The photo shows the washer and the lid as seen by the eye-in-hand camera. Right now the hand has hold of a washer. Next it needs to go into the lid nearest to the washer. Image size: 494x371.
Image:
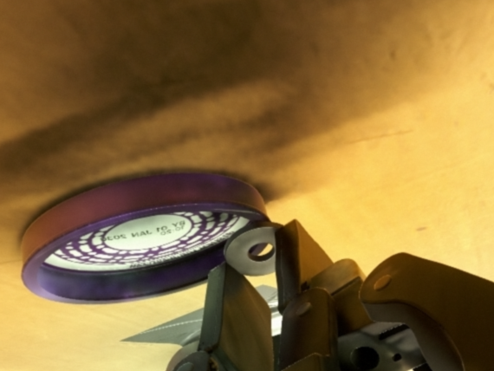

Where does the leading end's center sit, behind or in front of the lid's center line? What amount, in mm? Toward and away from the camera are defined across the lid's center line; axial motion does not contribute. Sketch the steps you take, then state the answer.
Leading end at [259, 246], lid at [153, 259]
Gap along the axis ≈ 4.3 mm
Pushed straight in, it lands at [256, 232]
Its miss has a component of 3.4 px toward the viewer
Scale that way ≈ 1.25 px/mm
Offset = 3.4 / 1.25 = 2.7 mm
Answer: 2.7 mm in front
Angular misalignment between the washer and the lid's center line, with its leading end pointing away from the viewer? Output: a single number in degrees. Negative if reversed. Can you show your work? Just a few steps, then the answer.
If it were straight, the washer would be seen about 71° from end-on
It's seen about 49° from end-on
Its rear end leans 71 - 49 = 22° toward the viewer, so its leading end points away from the viewer
Answer: 22
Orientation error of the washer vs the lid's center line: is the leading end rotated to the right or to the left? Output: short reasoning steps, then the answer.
Leading end at [259, 246]
10 mm back along its center line: [266, 275]
If it were straight, that would be at [268, 281]
The difference has a component of 1.4 px to the left
At about 3.81 px/mm, that's 1.4 / 3.81 = 0.4 mm
Its rear end leans asin(0.4 / 10) = 2° that way, so its leading end points to the right
Answer: Right
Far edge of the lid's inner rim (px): [166, 289]
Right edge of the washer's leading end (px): [295, 239]
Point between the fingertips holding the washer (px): [276, 266]
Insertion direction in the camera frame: [-0.25, -0.88, 0.40]
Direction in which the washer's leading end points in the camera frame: [-0.22, -0.66, 0.72]
